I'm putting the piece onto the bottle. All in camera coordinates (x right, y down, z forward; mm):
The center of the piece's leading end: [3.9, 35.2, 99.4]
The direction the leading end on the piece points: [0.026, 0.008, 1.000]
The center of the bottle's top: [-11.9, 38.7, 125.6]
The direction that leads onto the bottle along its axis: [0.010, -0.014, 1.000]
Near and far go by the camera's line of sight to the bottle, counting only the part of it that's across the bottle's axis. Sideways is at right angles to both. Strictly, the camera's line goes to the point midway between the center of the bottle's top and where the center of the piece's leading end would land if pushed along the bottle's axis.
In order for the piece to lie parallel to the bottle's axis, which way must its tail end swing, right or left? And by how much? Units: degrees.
Right, 1°
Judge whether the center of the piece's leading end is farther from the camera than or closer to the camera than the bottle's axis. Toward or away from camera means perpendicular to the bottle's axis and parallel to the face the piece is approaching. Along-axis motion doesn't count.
Closer
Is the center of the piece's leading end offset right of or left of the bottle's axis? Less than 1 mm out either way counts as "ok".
Right
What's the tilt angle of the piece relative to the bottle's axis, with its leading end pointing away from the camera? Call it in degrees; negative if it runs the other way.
1
